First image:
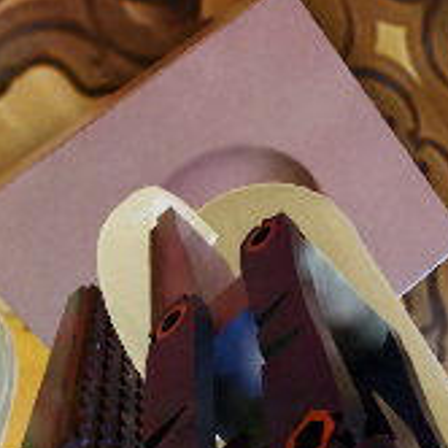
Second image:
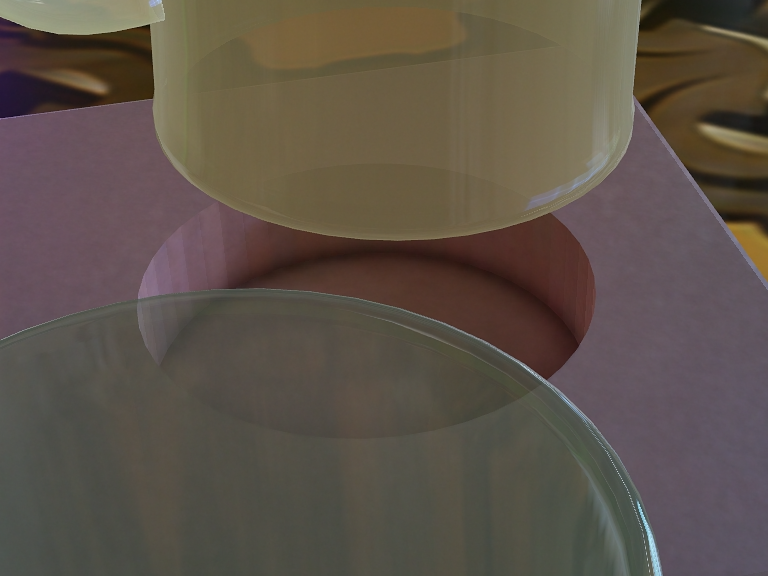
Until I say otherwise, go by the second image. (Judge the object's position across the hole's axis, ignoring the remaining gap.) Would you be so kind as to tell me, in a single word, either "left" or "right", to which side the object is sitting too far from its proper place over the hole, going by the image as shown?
right
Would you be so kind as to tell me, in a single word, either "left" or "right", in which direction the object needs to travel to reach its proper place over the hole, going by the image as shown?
left
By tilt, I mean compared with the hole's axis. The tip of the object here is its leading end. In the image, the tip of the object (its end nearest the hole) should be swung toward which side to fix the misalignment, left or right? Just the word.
right
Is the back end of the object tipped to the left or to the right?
right
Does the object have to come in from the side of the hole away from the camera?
Yes
